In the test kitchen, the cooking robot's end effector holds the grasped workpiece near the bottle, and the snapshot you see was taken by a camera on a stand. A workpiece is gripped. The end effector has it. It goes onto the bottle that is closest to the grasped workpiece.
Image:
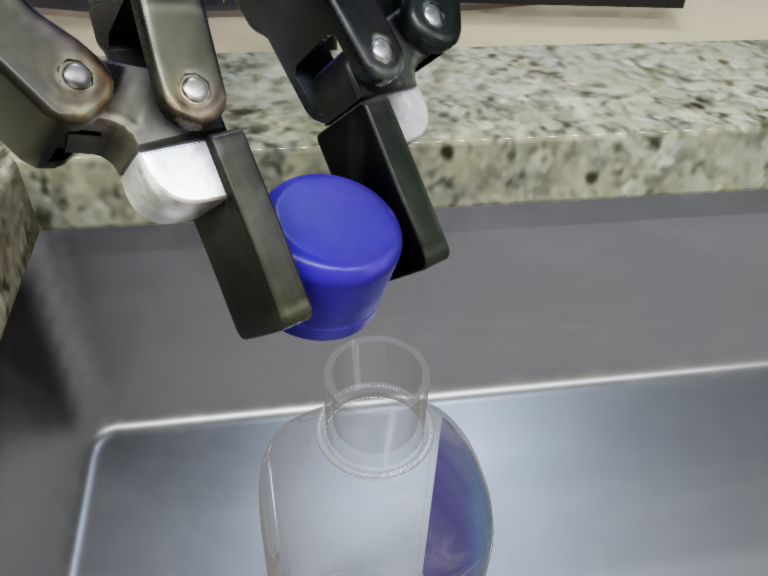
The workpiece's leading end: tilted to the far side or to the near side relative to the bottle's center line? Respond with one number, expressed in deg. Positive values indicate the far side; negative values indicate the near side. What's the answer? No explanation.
9
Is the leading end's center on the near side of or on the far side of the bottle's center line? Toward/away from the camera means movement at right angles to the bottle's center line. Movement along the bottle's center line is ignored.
Far side
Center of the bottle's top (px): (377, 373)
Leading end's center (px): (314, 286)
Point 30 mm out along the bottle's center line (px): (381, 276)
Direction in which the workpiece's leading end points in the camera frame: [-0.26, 0.62, 0.74]
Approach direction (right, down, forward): [-0.04, 0.75, 0.66]
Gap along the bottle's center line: 21.2 mm
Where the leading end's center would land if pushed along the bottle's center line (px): (316, 352)
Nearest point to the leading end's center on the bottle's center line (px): (380, 307)
